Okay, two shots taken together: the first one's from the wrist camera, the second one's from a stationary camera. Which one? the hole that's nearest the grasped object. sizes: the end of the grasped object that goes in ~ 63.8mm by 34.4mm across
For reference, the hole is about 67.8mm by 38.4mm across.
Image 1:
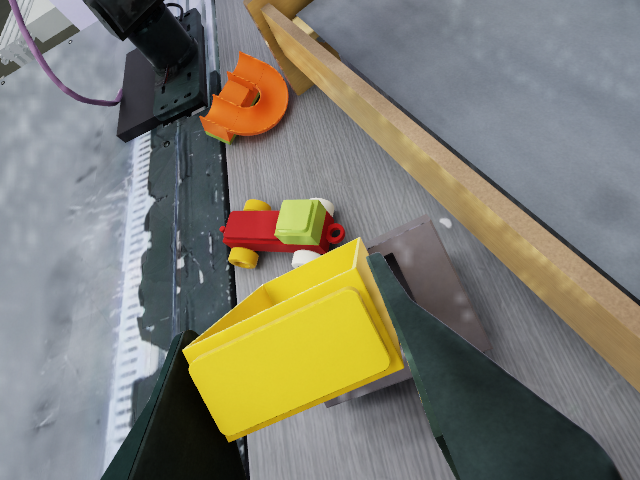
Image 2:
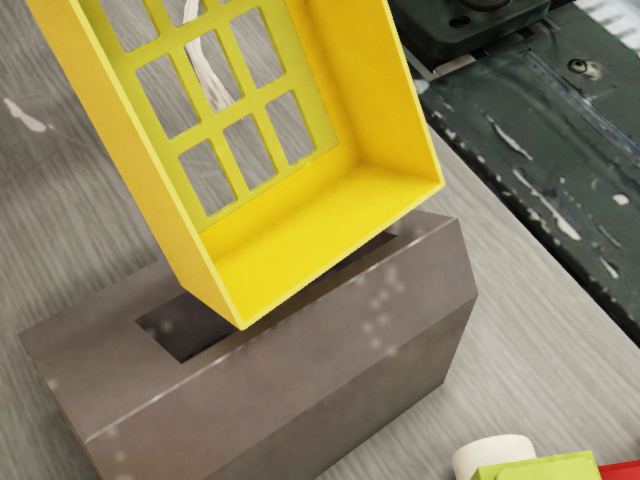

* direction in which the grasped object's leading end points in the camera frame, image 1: [0.12, -0.10, 0.99]
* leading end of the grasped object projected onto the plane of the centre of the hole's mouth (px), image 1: [326, 282]
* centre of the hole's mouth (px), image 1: [354, 304]
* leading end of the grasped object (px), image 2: [312, 237]

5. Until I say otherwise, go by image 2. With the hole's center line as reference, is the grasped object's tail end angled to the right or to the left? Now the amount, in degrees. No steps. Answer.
left, 4°

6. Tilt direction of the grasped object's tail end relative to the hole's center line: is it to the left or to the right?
left
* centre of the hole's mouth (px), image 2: [264, 278]
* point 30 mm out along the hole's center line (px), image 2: [225, 179]
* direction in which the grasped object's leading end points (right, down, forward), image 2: [0.35, 0.82, 0.46]
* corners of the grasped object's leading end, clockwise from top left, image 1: [260, 285], [360, 236], [387, 291], [287, 337]
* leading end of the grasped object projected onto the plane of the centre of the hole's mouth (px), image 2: [327, 278]
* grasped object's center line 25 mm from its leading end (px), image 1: [317, 299]
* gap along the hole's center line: 12.0 mm
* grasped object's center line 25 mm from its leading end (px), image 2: [274, 150]
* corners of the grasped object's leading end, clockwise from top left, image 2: [180, 288], [366, 164], [448, 184], [241, 332]

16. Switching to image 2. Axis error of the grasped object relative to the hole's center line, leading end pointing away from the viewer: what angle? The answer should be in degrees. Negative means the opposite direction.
6

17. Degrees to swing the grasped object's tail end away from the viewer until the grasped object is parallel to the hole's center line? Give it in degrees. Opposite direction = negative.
6
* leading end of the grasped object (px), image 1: [323, 288]
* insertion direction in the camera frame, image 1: [0.17, -0.20, 0.97]
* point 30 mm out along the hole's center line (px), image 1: [349, 325]

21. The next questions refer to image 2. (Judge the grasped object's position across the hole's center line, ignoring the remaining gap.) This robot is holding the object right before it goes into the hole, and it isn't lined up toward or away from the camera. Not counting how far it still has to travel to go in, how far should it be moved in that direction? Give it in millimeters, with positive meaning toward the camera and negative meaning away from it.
-14.4 mm

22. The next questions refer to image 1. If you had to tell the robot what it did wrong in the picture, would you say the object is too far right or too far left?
I'd say it's too far left.

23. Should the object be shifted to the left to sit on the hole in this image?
No

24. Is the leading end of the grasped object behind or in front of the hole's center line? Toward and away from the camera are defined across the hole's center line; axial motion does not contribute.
in front

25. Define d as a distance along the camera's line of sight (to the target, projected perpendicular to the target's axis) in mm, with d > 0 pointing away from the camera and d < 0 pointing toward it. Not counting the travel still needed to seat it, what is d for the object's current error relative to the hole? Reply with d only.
-6.9
